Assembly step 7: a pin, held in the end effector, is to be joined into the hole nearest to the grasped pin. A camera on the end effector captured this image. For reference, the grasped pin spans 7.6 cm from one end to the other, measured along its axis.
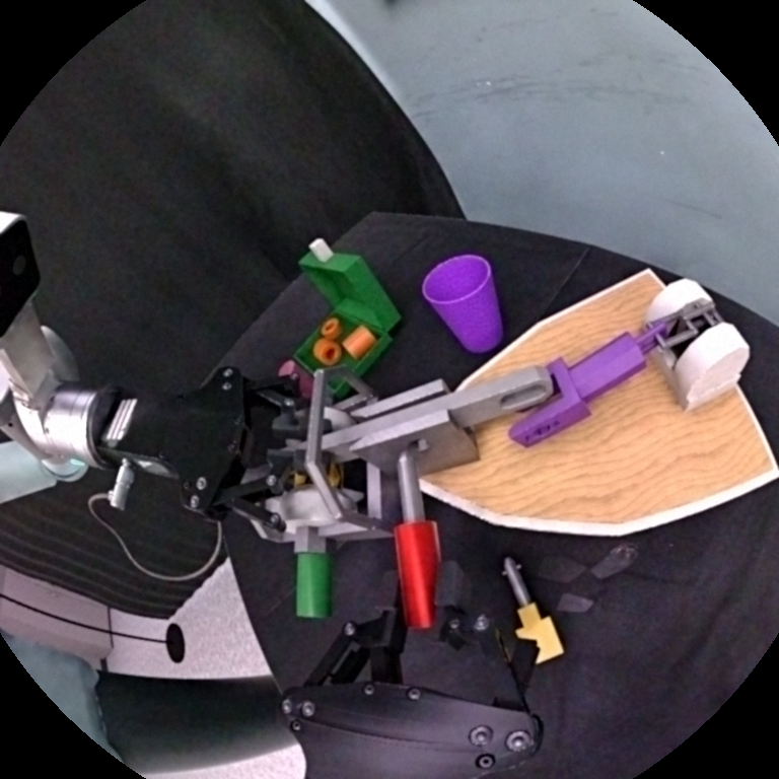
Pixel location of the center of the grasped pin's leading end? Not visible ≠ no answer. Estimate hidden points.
[405, 452]
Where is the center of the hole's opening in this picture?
[419, 445]
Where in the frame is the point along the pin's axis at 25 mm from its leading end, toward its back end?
[412, 506]
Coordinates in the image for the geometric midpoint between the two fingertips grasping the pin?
[427, 579]
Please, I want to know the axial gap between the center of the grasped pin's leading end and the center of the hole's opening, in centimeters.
0.41
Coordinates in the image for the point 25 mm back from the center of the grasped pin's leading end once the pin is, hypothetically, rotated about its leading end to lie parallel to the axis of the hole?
[409, 505]
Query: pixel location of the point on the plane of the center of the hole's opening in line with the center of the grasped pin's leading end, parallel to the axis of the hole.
[405, 444]
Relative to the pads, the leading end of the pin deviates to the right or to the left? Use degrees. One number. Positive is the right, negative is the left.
-1
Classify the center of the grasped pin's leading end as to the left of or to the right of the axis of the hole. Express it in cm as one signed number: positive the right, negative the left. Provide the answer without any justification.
-0.65
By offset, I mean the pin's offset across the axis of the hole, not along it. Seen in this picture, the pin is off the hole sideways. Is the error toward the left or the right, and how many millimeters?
Toward the left, 6.5 mm
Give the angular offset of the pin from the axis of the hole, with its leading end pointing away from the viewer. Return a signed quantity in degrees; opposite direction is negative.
-4
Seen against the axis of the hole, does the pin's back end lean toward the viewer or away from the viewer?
Away
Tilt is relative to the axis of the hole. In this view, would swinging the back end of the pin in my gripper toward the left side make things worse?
No
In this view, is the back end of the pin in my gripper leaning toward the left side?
No
